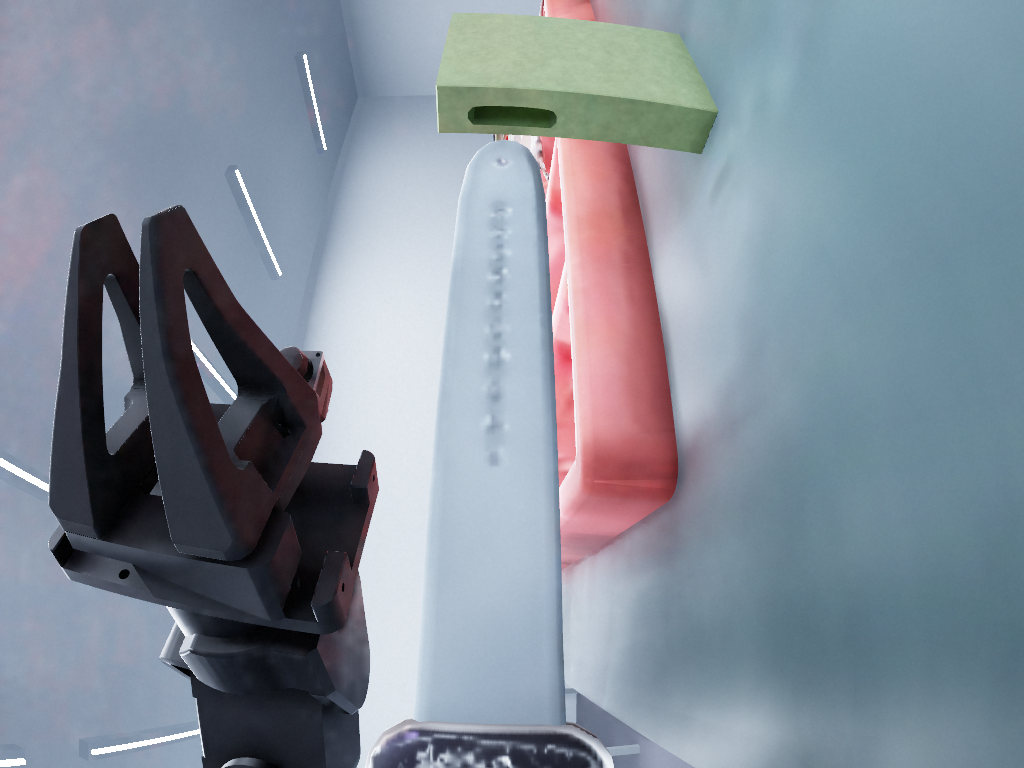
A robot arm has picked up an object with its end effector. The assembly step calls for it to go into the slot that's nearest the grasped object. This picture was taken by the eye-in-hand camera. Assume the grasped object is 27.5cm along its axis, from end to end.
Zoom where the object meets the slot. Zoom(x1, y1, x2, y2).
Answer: zoom(300, 20, 650, 370)
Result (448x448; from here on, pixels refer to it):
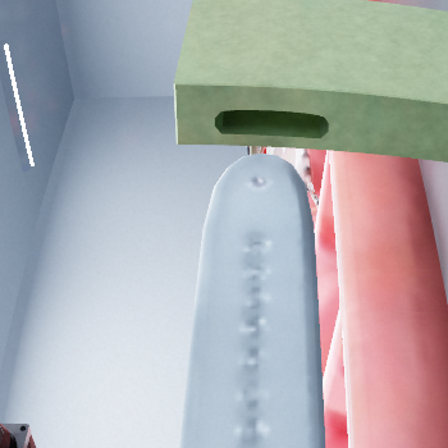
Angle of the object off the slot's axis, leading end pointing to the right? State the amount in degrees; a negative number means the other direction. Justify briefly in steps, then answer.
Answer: Leading end at x=260, y=157
50 mm back along its center line: x=254, y=330
If it were straight, that would be at x=256, y=343
The difference has a component of 1.9 px to the left
At about 6.18 px/mm, that's 1.9 / 6.18 = 0.3 mm
Its tail end leans asin(0.3 / 50) = 0° that way
Answer: 0
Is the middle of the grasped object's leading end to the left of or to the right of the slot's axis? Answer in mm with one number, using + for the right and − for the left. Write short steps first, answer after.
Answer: Leading end at x=260, y=157, slot at x=271, y=123
Gap along the axis ≈ 8.4 mm
Pushed straight in, it lands at x=261, y=135
Its miss has a component of 10.5 px to the left
Scale that way ≈ 4.61 px/mm
Offset = 10.5 / 4.61 = 2.3 mm
Answer: -2.3
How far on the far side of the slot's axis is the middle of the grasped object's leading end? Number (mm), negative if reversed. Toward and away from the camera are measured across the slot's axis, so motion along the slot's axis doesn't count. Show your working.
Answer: Leading end at x=260, y=157, slot at x=271, y=123
Gap along the axis ≈ 8.4 mm
Pushed straight in, it lands at x=261, y=135
Its miss has a component of 12.4 px further from the camera
Scale that way ≈ 3.63 px/mm
Offset = 12.4 / 3.63 = 3.4 mm
Answer: 3.4
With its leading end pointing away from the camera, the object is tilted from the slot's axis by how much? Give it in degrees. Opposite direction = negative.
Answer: 4
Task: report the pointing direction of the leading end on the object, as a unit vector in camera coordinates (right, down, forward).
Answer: [0.01, -0.86, 0.51]
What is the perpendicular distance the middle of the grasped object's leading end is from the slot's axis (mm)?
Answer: 4.1
